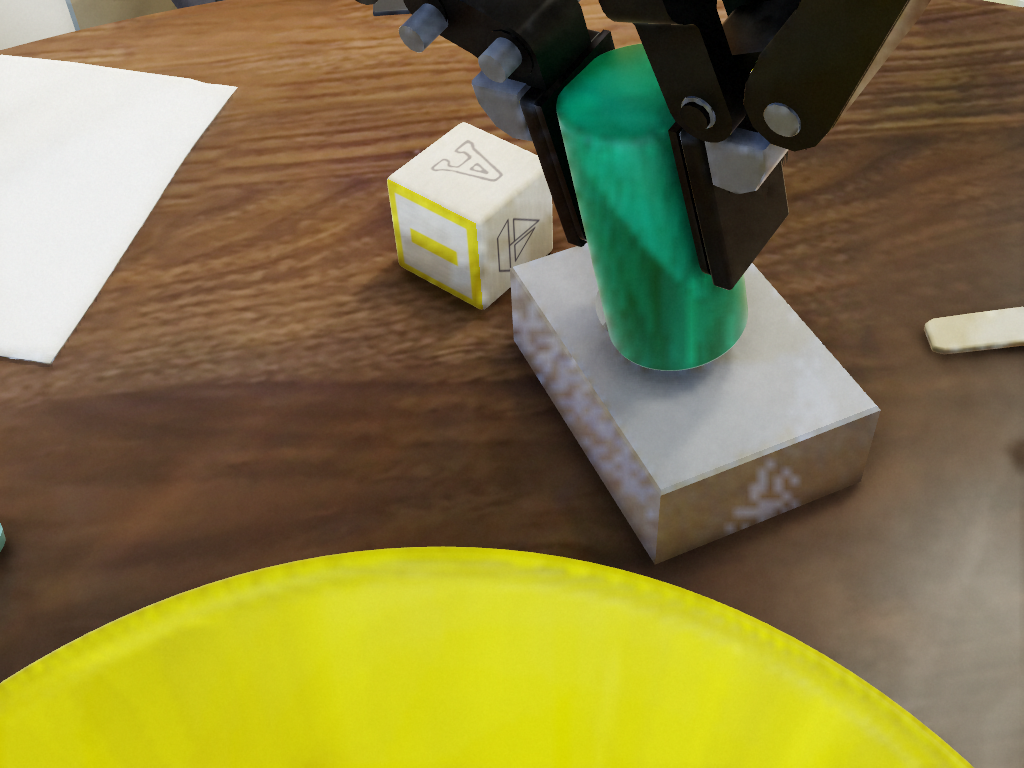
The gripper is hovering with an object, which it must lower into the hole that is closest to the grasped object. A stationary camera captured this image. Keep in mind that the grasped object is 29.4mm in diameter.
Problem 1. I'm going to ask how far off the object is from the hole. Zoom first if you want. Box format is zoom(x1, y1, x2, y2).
zoom(370, 0, 960, 590)
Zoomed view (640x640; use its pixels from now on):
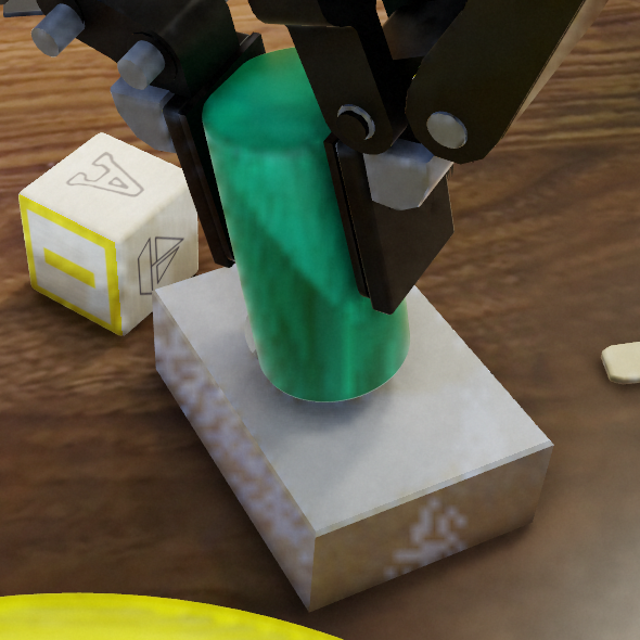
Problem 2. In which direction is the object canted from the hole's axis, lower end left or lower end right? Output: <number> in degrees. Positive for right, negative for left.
+10
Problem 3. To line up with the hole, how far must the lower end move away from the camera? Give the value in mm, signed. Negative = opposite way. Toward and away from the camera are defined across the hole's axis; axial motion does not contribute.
+12.8
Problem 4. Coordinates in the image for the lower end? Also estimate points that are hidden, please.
(333, 348)
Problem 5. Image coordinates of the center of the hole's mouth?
(319, 329)
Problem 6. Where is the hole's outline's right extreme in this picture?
(394, 335)
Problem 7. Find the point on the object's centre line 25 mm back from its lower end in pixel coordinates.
(317, 252)
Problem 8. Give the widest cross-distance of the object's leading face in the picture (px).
153
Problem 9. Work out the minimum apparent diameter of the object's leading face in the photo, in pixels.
107
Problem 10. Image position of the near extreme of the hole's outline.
(314, 383)
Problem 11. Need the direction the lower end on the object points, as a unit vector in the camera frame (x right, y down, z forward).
[0.22, 0.66, 0.72]
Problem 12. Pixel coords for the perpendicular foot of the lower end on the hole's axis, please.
(321, 302)
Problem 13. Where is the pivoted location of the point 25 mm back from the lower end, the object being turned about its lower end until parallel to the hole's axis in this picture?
(342, 249)
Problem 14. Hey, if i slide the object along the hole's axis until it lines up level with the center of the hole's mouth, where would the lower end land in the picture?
(331, 375)
